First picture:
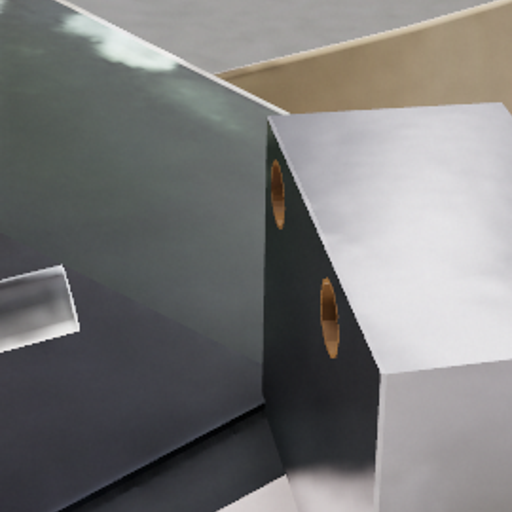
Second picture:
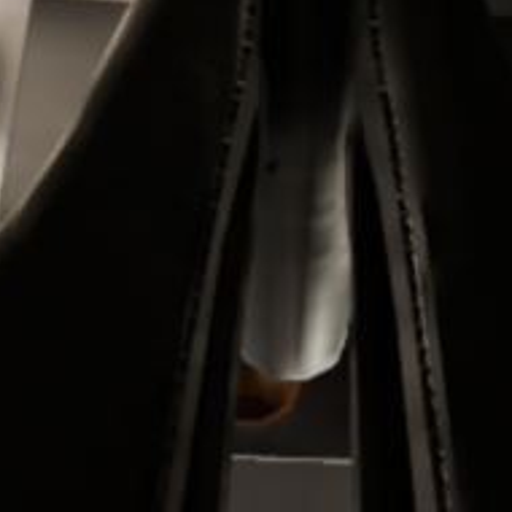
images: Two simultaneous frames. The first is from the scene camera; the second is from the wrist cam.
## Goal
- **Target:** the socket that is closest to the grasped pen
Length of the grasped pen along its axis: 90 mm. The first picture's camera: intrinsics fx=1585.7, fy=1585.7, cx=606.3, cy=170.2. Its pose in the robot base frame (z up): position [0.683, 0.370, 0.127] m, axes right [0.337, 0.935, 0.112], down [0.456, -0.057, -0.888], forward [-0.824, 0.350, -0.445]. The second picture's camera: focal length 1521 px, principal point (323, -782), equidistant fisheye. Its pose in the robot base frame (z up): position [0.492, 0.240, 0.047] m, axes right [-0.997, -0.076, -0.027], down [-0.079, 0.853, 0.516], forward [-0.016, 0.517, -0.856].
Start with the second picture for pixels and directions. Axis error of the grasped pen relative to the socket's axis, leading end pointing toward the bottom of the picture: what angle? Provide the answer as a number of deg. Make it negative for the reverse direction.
11
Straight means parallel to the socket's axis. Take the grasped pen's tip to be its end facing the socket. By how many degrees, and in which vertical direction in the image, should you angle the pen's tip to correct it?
11° up
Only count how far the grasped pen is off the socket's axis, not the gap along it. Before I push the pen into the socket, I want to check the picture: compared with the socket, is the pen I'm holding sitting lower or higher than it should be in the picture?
lower
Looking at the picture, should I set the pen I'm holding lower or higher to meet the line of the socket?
higher
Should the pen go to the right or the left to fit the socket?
It should go to the left.
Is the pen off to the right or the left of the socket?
It's off to the right.
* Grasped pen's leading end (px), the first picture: (70, 297)
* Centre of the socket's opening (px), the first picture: (329, 318)
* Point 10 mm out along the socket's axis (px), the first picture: (260, 325)
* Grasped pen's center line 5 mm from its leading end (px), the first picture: (33, 307)
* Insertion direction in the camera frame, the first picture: [0.93, -0.07, 0.37]
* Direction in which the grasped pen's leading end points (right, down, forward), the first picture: [0.93, -0.24, 0.29]
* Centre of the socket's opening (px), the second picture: (245, 377)
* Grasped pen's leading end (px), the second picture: (290, 335)
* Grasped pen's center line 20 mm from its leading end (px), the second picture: (297, 222)
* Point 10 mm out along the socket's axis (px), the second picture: (246, 354)
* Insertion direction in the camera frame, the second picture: [-0.05, 0.85, 0.52]
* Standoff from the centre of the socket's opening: 35 mm
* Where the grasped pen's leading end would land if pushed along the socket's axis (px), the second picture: (280, 423)
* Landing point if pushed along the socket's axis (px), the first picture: (324, 273)
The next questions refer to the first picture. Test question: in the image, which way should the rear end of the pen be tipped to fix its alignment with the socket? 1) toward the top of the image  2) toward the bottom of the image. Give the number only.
1
